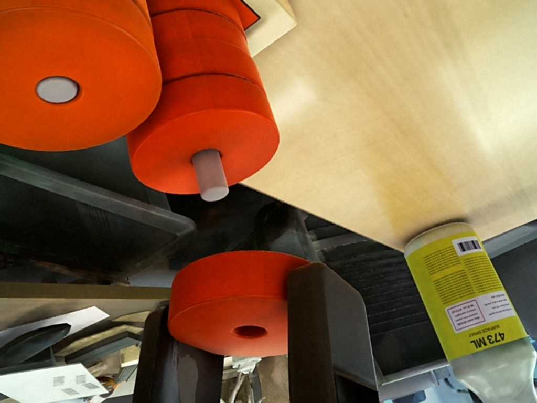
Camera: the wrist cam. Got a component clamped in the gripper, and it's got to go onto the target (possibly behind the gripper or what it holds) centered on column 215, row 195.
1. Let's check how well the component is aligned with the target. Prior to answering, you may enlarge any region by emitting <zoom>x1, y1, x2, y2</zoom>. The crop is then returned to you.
<zoom>120, 160, 360, 400</zoom>
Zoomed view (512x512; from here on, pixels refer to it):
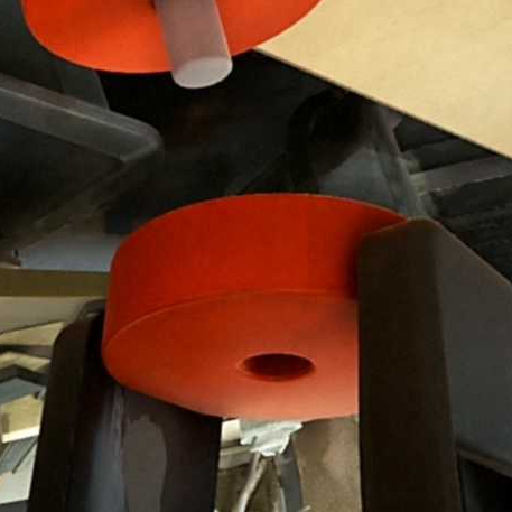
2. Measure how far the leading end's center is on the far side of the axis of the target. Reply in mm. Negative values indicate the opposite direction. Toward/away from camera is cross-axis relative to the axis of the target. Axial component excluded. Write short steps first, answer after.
Leading end at (282, 274), target at (203, 74)
Gap along the axis ≈ 22.4 mm
Pushed straight on, it lands at (234, 95)
Its miss has a component of 27.5 px away from the camera
Scale that way ≈ 3.81 px/mm
Offset = 27.5 / 3.81 = 7.2 mm
Answer: 7.2
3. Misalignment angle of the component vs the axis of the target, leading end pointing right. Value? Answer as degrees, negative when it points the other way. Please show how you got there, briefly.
Leading end at (282, 274)
10 mm back along its center line: (281, 363)
If it were straight, that would be at (306, 364)
The difference has a component of 23.6 px left
At about 9.63 px/mm, that's 23.6 / 9.63 = 2.5 mm
Its rear end leans asin(2.5 / 10) = 14° that way, so its leading end points right
Answer: 14
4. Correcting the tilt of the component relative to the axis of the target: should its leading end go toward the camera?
Yes
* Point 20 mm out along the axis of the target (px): (245, 242)
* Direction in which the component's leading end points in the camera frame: [-0.01, -0.82, 0.58]
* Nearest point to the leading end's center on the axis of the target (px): (251, 264)
